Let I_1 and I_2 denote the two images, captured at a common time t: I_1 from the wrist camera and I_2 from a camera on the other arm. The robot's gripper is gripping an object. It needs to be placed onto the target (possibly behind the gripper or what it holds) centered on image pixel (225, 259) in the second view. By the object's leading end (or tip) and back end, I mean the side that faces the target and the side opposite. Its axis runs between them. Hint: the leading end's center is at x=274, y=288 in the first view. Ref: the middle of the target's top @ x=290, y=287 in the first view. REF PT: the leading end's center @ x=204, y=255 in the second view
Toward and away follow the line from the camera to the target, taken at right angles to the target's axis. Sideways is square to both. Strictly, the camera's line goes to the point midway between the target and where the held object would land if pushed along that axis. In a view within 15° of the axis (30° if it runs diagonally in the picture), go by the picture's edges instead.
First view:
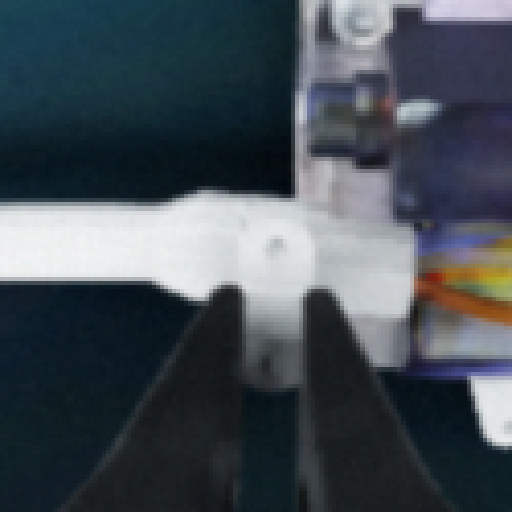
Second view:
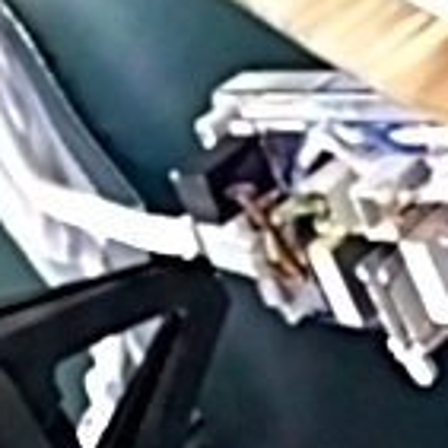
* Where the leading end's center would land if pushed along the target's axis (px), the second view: x=216, y=245
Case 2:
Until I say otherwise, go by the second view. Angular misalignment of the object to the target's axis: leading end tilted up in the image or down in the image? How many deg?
Down, 1 degree
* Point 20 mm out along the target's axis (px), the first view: x=288, y=435
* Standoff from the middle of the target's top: 5 mm
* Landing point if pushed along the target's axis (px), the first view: x=275, y=260
